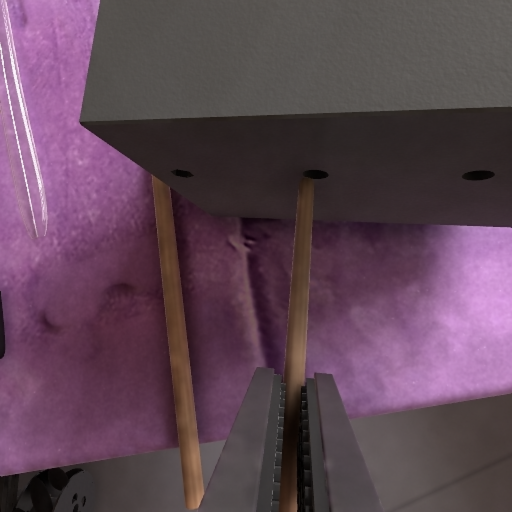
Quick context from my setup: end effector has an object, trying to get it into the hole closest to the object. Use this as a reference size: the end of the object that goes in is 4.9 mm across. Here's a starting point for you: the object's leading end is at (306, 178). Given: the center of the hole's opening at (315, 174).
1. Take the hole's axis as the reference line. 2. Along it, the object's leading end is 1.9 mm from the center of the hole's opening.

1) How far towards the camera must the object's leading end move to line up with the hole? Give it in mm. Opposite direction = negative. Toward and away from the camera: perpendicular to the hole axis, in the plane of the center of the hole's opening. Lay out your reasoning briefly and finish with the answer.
Leading end at (306, 178), hole at (315, 174)
Gap along the axis ≈ 1.9 mm
Pushed straight in, it lands at (307, 171)
Its miss has a component of 2.5 px closer to the camera
Scale that way ≈ 1.3 px/mm
Offset = 2.5 / 1.3 = 1.9 mm
Final answer: -1.9
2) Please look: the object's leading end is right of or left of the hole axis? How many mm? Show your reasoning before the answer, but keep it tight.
Leading end at (306, 178), hole at (315, 174)
Gap along the axis ≈ 1.9 mm
Pushed straight in, it lands at (307, 171)
Its miss has a component of 8.1 px left
Scale that way ≈ 3.69 px/mm
Offset = 8.1 / 3.69 = 2.2 mm
Final answer: 2.2 mm left
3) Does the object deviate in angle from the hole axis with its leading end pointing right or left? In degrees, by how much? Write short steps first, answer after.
Leading end at (306, 178)
50 mm back along its center line: (294, 367)
If it were straight, that would be at (290, 367)
The difference has a component of 4.3 px right
At about 3.97 px/mm, that's 4.3 / 3.97 = 1.1 mm
Its tail end leans asin(1.1 / 50) = 1° that way, so its leading end points left
Final answer: 1 deg left
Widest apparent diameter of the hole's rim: 27 px
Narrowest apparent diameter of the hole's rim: 9 px
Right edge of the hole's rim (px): (328, 175)
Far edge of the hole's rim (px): (314, 179)
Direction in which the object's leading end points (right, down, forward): [0.08, -0.99, 0.13]
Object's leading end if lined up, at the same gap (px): (314, 181)
